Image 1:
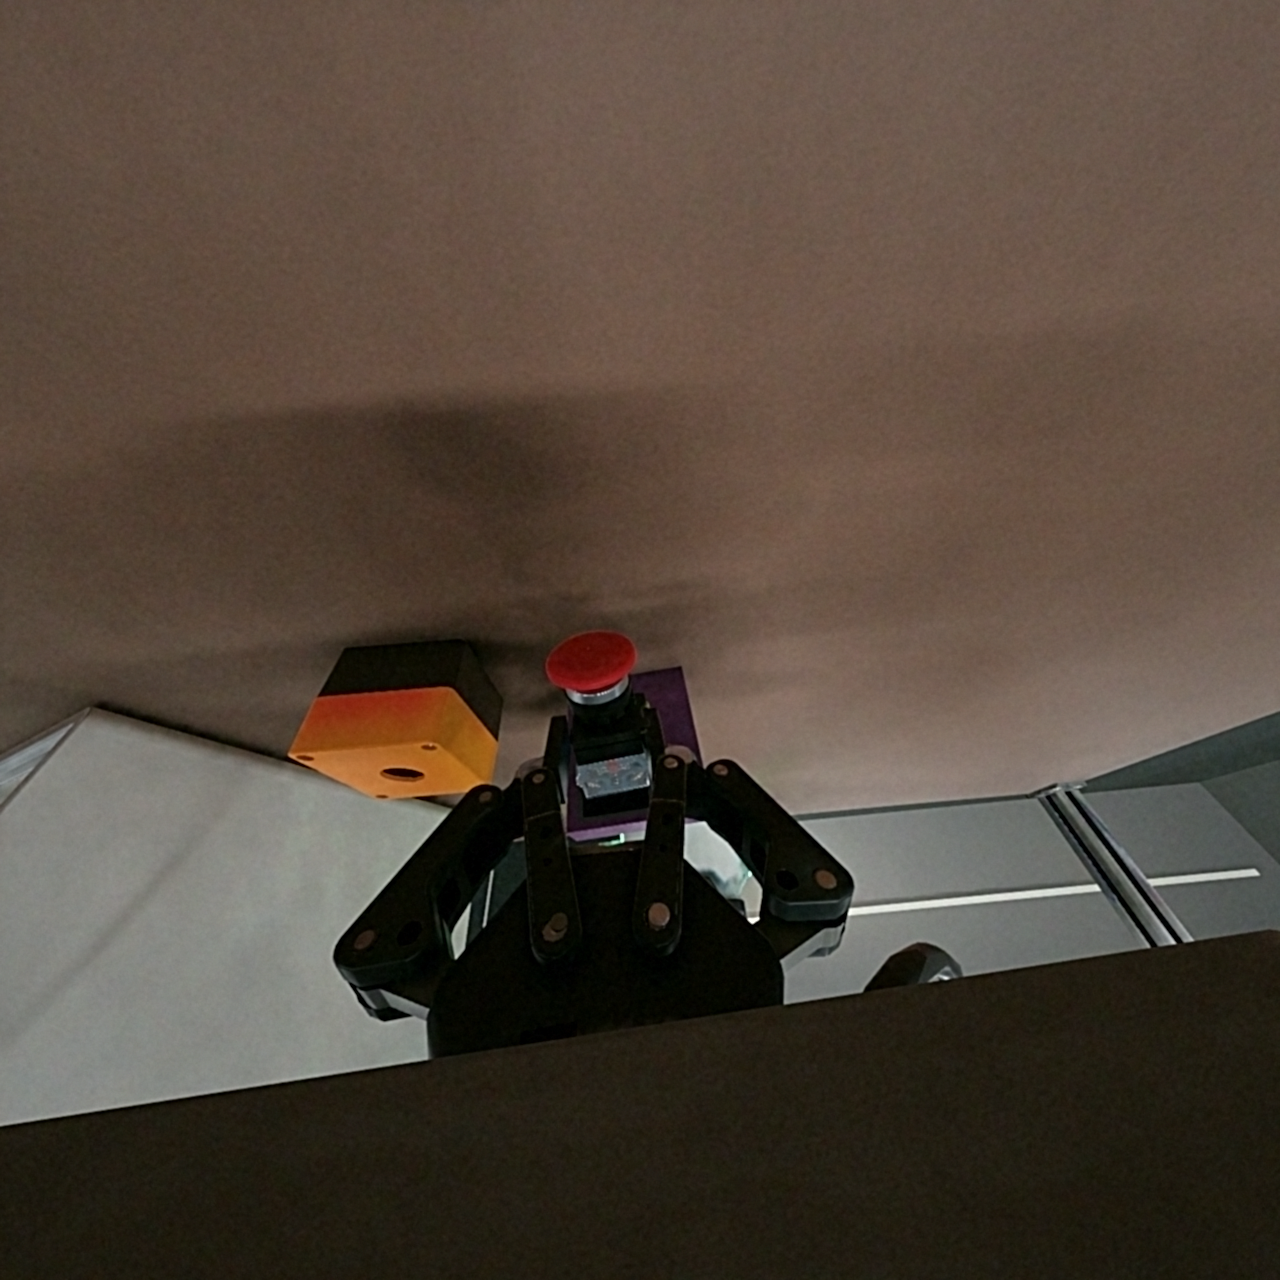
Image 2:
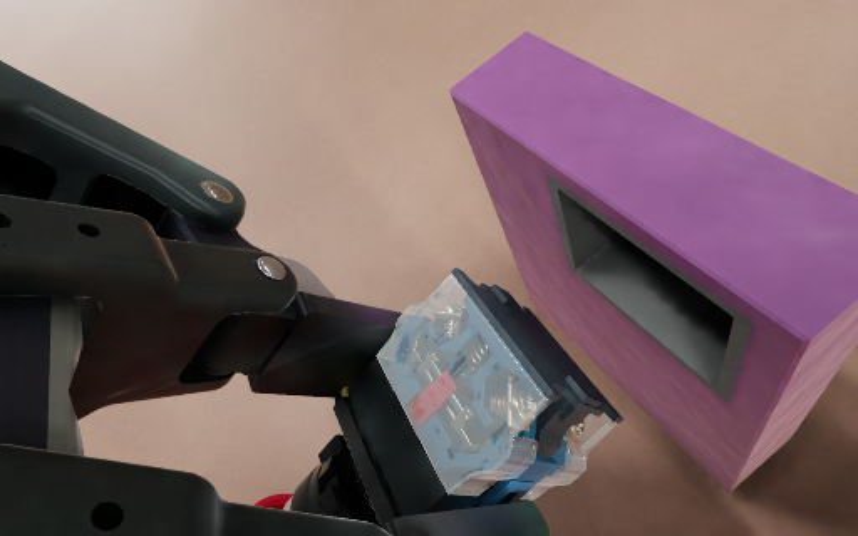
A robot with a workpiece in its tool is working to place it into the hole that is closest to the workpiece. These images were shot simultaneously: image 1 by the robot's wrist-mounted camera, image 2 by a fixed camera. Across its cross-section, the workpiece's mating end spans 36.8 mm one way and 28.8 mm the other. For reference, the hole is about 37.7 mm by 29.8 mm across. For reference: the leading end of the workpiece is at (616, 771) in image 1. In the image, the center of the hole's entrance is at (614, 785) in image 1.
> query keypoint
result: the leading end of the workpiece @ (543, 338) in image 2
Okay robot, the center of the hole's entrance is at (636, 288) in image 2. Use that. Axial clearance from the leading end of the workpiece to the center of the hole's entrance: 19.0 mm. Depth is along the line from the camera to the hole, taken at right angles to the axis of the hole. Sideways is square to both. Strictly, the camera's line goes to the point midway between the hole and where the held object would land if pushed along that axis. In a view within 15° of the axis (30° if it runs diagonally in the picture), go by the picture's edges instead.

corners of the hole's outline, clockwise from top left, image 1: (582, 765), (643, 755), (650, 807), (582, 817)
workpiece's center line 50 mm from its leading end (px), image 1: (601, 701)
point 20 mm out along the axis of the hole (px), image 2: (555, 356)
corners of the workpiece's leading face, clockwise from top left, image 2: (459, 262), (533, 305), (628, 415), (559, 387)
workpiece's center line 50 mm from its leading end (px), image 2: (378, 502)
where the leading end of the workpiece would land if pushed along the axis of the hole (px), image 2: (618, 276)
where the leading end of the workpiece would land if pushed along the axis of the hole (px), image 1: (622, 782)
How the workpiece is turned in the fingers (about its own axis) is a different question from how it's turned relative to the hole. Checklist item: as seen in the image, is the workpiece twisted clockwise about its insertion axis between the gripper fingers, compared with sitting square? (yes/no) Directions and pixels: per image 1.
No
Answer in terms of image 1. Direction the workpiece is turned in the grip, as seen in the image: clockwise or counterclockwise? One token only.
counterclockwise
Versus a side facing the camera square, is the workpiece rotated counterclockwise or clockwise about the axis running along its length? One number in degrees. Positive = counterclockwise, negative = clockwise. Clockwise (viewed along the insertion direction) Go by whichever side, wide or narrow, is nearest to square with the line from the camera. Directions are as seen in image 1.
-4
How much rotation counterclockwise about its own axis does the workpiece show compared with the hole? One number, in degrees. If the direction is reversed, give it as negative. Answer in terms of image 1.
5
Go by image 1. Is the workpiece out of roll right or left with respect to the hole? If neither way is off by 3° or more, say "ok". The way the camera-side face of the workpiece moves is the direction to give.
right
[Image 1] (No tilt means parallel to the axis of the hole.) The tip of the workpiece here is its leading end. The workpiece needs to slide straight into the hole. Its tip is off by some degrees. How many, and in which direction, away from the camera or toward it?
17 degrees, toward the camera.
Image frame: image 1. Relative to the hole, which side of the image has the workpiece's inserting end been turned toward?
Left
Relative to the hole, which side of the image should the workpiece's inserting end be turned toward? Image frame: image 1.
Right
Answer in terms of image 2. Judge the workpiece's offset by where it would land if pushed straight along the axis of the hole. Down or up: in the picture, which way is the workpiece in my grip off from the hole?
up
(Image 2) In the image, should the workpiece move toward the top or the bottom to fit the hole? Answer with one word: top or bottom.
bottom
